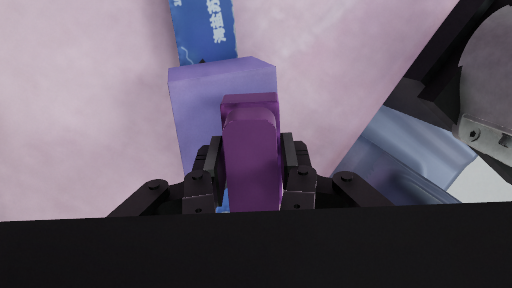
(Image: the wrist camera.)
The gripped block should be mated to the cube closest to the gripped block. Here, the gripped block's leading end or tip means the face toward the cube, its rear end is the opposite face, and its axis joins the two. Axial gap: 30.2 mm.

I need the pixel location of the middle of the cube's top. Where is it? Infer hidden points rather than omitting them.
x=229, y=125
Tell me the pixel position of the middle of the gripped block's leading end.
x=253, y=144
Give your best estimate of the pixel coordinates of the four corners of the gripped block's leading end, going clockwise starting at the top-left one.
x=223, y=94, x=277, y=91, x=281, y=189, x=232, y=191
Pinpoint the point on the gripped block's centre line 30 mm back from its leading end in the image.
x=252, y=167
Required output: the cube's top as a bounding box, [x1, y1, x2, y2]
[166, 65, 283, 183]
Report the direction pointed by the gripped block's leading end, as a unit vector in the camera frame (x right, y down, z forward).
[0.02, -0.39, 0.92]
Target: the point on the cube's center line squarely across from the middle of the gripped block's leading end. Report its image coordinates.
x=238, y=139
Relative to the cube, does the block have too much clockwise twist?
Yes.
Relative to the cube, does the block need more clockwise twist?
No.
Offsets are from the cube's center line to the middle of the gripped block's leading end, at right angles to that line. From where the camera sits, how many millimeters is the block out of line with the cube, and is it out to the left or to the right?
9.1 mm, to the right
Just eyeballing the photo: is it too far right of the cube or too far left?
It's too far right.
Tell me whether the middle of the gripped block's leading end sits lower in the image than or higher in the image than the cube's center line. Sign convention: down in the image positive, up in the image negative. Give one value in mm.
3.6
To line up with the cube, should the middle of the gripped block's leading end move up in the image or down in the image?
Up
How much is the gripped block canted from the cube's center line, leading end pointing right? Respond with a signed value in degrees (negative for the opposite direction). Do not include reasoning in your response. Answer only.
15
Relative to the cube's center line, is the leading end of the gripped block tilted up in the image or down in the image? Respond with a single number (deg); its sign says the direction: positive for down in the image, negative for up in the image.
-4
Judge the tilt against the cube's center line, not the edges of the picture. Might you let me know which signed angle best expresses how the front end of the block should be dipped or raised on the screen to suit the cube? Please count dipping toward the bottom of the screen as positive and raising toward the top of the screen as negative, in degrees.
+4°
